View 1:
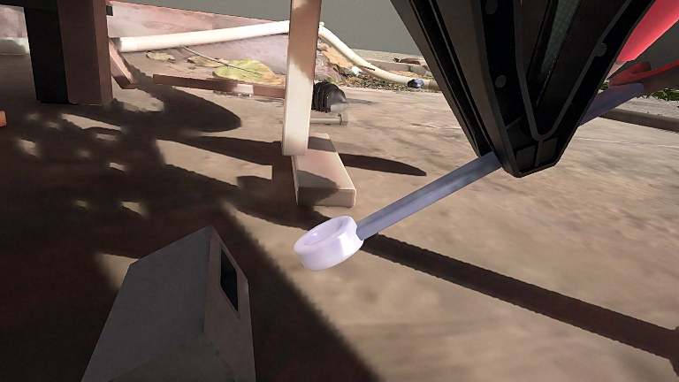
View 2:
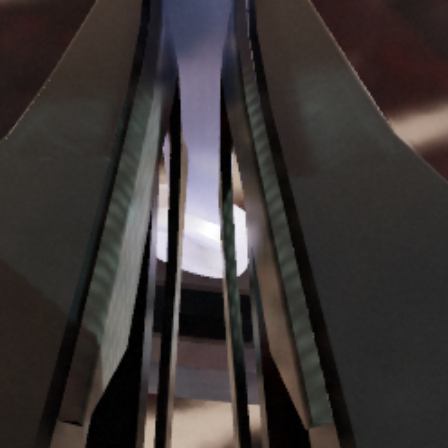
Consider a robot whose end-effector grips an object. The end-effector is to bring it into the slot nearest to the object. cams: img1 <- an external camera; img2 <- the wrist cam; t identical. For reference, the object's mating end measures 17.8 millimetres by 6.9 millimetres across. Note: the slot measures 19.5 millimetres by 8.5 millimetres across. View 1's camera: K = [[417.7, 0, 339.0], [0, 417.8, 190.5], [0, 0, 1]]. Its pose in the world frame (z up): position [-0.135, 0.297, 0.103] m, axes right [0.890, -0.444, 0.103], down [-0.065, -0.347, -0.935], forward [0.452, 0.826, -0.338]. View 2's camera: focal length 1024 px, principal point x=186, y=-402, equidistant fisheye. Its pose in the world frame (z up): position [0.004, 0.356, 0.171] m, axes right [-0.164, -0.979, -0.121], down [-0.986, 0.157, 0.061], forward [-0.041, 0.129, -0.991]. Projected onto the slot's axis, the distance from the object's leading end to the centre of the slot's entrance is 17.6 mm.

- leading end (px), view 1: x=298, y=258
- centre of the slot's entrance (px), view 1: x=229, y=278
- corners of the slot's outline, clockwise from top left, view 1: x=221, y=247, x=236, y=271, x=238, y=313, x=220, y=287
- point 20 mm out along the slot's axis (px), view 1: x=300, y=242
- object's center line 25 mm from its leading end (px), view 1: x=382, y=214
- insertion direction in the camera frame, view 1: [-0.89, 0.45, -0.07]
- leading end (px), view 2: x=196, y=253
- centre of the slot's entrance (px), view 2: x=197, y=313
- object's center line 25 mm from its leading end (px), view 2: x=192, y=190
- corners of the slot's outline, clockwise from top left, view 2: x=141, y=283, x=260, y=296, x=254, y=343, x=133, y=329
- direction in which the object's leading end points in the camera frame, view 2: [0.03, 0.83, 0.55]
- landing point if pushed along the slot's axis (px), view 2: x=197, y=288
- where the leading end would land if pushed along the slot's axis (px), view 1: x=237, y=289

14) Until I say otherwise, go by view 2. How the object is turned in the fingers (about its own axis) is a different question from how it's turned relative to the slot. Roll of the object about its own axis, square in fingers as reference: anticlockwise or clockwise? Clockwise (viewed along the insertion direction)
clockwise

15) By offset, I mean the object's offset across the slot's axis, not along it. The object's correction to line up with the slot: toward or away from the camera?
Toward

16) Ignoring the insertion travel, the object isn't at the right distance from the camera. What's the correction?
Bring it closer to the camera.

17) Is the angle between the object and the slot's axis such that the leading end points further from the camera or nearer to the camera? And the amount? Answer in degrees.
further, 1 deg

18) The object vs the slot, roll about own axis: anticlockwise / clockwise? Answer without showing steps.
clockwise

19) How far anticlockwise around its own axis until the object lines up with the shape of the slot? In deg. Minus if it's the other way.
13
